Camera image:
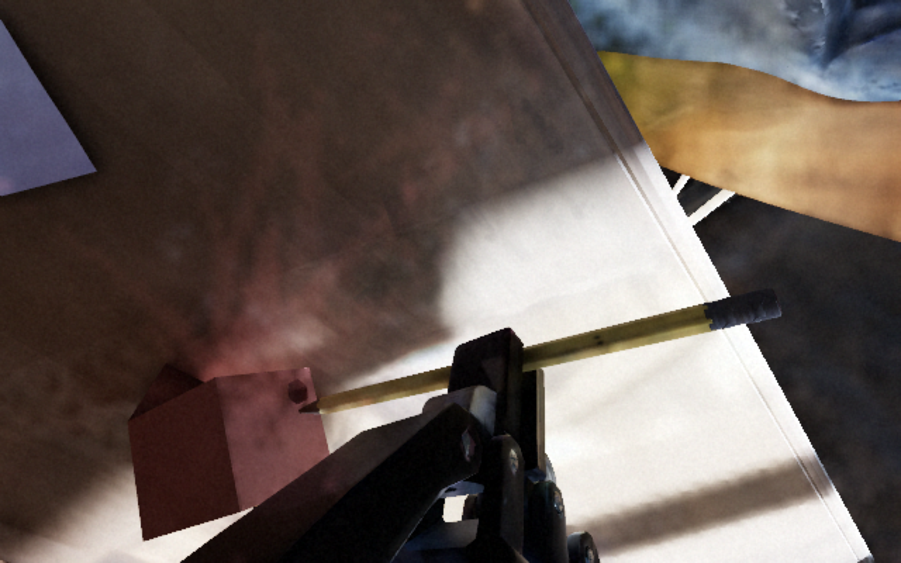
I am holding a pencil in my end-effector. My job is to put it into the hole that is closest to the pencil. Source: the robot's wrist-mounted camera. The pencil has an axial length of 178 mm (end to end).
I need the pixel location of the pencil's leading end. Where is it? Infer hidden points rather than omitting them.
[299, 411]
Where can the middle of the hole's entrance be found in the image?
[298, 391]
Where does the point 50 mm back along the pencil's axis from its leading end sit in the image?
[383, 391]
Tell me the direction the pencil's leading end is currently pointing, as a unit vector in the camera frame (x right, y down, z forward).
[-0.81, 0.29, 0.51]
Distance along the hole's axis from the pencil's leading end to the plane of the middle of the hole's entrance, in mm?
2 mm
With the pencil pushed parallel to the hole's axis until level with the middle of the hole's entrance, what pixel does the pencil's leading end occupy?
[297, 412]
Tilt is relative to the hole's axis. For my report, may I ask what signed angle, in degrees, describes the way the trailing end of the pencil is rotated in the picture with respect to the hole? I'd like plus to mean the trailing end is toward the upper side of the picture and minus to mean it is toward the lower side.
-6°
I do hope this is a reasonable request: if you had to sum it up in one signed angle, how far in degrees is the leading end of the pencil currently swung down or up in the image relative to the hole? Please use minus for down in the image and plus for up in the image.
+6°
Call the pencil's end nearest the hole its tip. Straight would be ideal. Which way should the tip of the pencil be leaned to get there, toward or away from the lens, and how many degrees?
Toward the lens, 7°
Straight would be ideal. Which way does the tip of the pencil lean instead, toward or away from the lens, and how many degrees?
Away from the lens, 7°
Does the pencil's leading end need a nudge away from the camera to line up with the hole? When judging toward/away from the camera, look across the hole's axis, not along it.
yes
